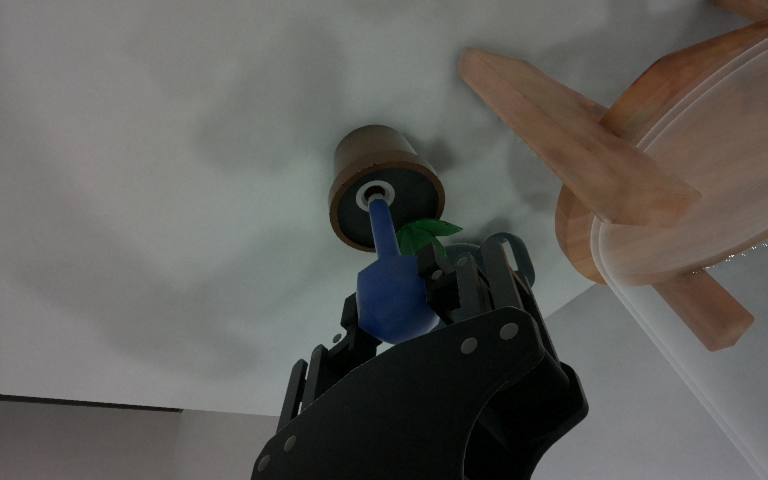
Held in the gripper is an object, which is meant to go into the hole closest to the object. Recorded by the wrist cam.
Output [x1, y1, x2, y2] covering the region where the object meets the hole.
[330, 170, 430, 270]
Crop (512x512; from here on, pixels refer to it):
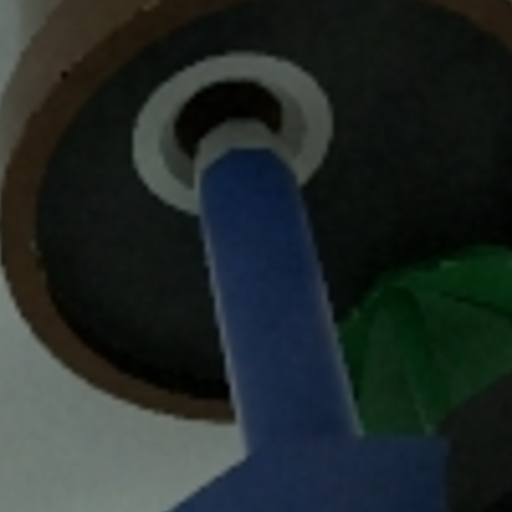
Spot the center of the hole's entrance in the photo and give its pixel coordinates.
(233, 137)
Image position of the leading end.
(238, 153)
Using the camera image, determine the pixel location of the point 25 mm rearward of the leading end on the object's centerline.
(268, 289)
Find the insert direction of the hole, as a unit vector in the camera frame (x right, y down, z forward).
[-0.19, -0.69, 0.70]
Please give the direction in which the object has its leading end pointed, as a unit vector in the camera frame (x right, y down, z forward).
[-0.13, -0.62, 0.78]
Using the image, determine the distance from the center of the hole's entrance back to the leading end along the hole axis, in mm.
3.1 mm
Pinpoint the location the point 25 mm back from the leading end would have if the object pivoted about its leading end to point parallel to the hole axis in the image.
(284, 308)
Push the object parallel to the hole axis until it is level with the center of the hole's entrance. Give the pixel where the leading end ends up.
(233, 136)
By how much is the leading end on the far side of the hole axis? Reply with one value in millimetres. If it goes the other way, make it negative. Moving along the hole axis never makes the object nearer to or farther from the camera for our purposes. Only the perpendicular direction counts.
-0.2
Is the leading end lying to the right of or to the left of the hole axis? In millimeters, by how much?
right, 0.1 mm
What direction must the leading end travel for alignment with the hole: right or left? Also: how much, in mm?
left, 0.1 mm
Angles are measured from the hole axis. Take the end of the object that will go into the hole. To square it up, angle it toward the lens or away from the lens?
Toward the lens
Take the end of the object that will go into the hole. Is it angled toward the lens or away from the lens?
Away from the lens
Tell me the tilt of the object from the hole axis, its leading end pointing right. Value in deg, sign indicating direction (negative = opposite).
2
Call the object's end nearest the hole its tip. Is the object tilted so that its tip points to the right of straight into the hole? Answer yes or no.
yes
